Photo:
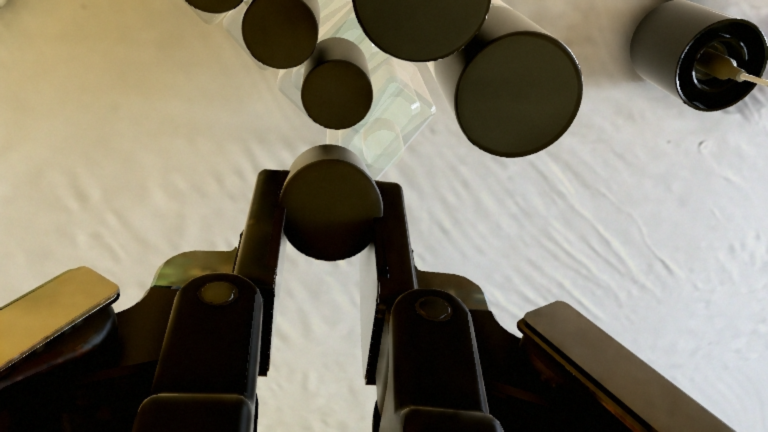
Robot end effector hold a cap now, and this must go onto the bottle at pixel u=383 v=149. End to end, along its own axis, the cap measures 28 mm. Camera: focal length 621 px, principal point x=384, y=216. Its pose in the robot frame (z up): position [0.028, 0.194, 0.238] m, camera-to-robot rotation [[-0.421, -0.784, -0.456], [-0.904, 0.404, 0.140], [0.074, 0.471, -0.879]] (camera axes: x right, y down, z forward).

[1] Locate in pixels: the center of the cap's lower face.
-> x=328, y=186

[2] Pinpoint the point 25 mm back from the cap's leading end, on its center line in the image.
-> x=330, y=209

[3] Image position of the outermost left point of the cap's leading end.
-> x=285, y=191

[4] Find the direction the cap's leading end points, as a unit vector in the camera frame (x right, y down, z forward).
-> [-0.10, -0.21, 0.97]

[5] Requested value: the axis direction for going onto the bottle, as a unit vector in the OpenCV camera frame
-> [-0.07, -0.47, 0.88]

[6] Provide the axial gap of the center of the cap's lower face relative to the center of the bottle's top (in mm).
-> 49.3 mm

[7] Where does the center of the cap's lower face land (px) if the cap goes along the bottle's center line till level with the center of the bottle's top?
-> x=329, y=114

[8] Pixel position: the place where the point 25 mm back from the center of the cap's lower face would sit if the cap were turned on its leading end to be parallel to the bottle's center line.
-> x=328, y=243

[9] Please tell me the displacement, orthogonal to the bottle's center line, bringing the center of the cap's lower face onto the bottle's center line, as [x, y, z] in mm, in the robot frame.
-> [-17.2, -9.8, 0.0]

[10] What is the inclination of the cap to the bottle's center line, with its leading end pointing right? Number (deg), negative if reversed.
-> -3.0

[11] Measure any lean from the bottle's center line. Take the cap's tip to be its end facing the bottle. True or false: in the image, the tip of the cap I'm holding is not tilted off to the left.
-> False

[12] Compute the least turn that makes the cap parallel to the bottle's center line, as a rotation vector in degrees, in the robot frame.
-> [-8, -14, 0]

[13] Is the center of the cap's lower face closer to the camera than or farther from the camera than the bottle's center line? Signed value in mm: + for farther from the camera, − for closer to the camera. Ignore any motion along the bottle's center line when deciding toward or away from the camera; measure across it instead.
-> -12.6

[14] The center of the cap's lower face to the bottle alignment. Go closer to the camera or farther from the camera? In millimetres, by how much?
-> farther, 12.6 mm

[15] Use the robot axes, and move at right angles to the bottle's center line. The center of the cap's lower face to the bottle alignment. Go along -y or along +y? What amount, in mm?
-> -y, 9.8 mm

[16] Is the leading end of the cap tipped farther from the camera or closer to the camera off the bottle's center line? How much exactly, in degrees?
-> farther, 15.6 degrees

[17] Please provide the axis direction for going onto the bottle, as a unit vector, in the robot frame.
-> [0.00, 0.00, -1.00]

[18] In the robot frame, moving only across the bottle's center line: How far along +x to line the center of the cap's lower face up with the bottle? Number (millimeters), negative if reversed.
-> -17.2
